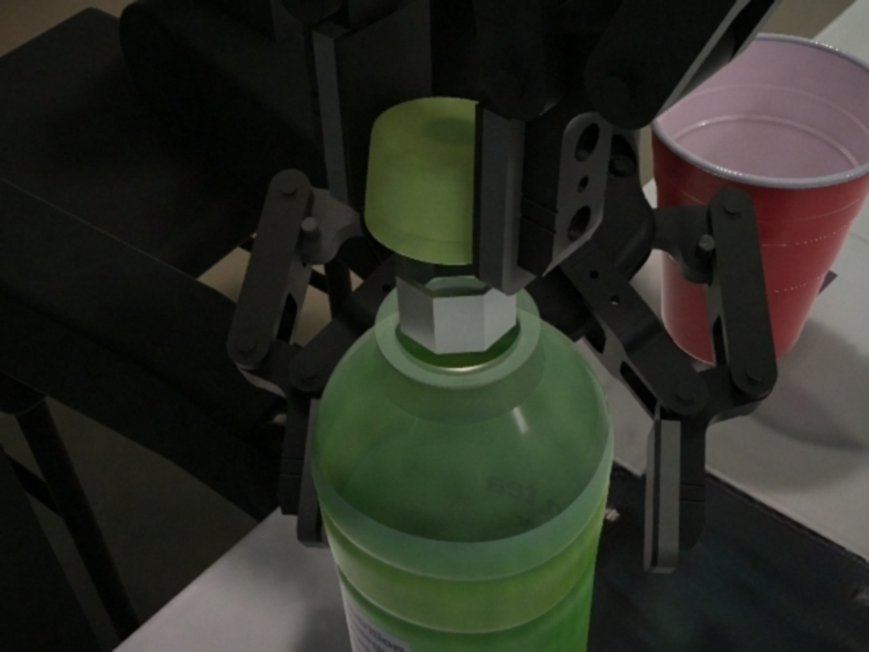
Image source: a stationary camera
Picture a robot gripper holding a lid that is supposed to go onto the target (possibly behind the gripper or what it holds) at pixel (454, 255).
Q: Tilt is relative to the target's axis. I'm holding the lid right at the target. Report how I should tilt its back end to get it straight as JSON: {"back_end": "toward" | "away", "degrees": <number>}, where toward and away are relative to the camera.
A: {"back_end": "toward", "degrees": 9}

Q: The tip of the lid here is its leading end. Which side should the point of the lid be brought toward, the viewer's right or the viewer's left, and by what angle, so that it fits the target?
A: The viewer's right, 7°

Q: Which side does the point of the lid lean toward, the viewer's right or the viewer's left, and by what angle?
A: The viewer's left, 7°

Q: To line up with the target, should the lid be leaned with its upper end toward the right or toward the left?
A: Its upper end should be leaned toward the left.

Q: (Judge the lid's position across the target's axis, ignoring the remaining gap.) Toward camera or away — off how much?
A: 1 mm away from the camera.

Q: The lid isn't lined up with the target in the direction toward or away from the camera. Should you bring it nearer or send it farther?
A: Nearer

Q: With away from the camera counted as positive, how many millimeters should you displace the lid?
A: -1 mm

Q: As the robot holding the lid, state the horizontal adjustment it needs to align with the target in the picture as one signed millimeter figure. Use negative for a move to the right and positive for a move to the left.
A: -2 mm

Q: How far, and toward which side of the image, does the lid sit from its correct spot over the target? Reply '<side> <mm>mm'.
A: left 2mm

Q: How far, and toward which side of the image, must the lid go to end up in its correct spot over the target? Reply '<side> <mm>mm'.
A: right 2mm
